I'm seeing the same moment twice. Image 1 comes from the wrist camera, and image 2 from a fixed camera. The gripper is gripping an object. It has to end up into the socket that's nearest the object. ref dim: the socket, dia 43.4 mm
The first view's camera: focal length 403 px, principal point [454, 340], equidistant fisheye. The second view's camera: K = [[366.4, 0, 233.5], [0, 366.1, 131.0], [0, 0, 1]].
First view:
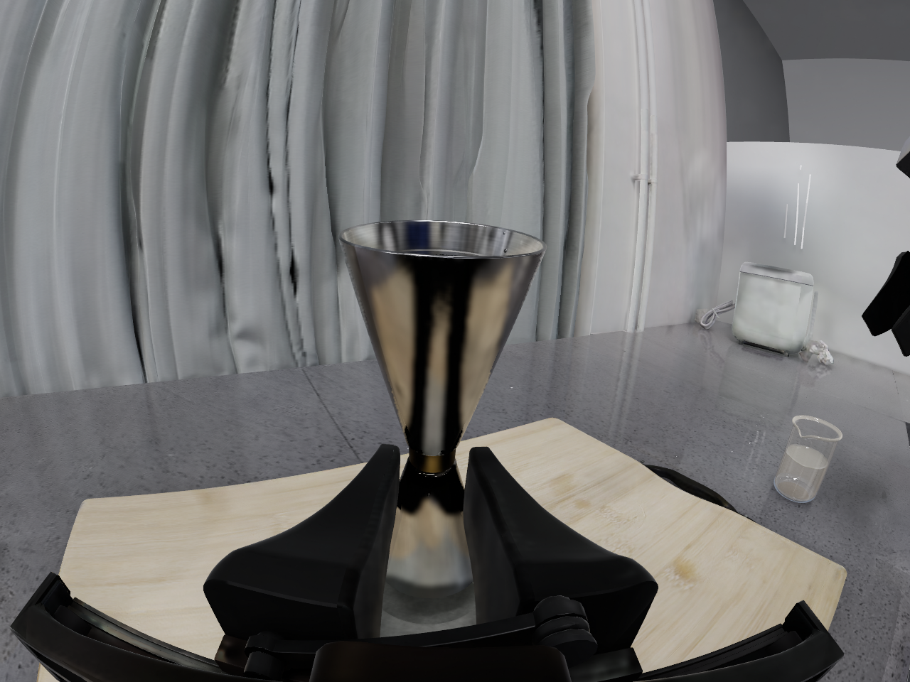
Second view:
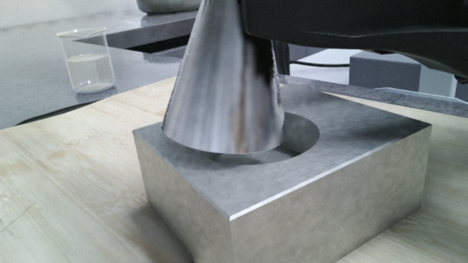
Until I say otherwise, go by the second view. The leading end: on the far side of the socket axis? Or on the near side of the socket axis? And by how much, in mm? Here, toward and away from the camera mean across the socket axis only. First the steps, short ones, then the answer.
The second view: leading end at [224, 127], socket at [254, 133]
The first view: leading end at [428, 552], socket at [426, 577]
Let g be the gap along the axis, d the offset away from the second view's camera, and s the offset to the right in the second view
s ≈ -9.8 mm
In the second view it looks 2.6 mm out along the axis: 0.91 g + 0.41 d + 0.02 s = 2.6
In the first view it looks 0.5 mm across the axis (right is positive): 0.97 d - 0.25 s = 0.5
Solving: g = 4.0 mm, d = -2.0 mm
Answer: 2.0 mm to the near side
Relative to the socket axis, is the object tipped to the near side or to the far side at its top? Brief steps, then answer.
If it were straight, the object would be seen about 67° from end-on
It's seen about 70° from end-on
Its top leans 70 - 67 = 3° to the far side, so its leading end points to the near side
Answer: Far side
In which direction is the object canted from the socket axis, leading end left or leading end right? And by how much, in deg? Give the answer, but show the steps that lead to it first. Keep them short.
Leading end at [224, 127]
30 mm back along its center line: [231, 35]
If it were straight, that would be at [214, 36]
The difference has a component of 16.9 px right
At about 3.33 px/mm, that's 16.9 / 3.33 = 5.1 mm
Its top leans asin(5.1 / 30) = 10° that way, so its leading end points left
Answer: 10 deg left
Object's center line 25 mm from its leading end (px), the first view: [430, 509]
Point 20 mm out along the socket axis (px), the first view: [427, 538]
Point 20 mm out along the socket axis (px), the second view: [250, 76]
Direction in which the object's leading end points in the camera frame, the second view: [-0.08, 0.93, 0.35]
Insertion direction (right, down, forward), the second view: [0.09, 0.91, 0.40]
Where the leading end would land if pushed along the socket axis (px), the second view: [225, 138]
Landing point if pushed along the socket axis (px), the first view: [428, 559]
